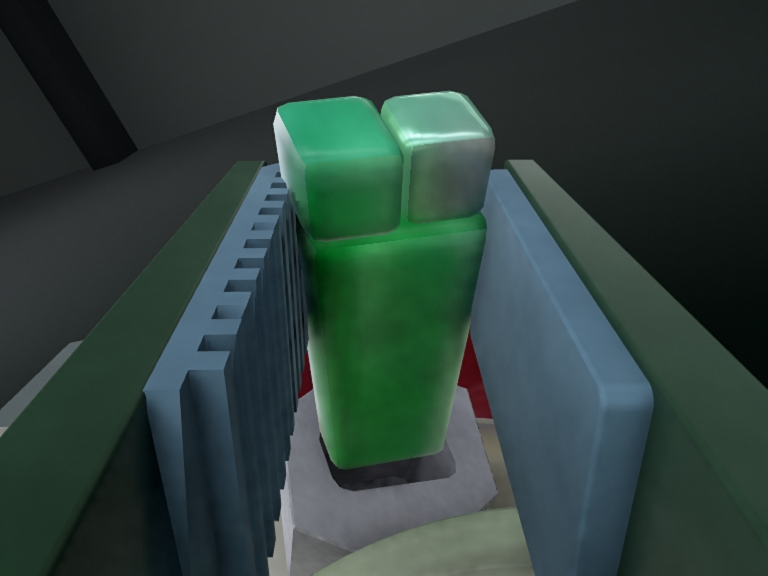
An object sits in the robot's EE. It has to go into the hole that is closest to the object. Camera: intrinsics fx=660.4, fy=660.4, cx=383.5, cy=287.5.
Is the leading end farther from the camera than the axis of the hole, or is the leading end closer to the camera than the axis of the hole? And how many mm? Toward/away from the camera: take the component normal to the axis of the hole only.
0.2 mm farther
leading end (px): (380, 441)
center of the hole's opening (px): (387, 452)
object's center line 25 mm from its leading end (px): (385, 379)
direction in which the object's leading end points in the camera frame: [-0.03, 0.59, 0.81]
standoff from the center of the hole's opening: 3.2 mm
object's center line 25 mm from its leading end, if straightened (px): (400, 380)
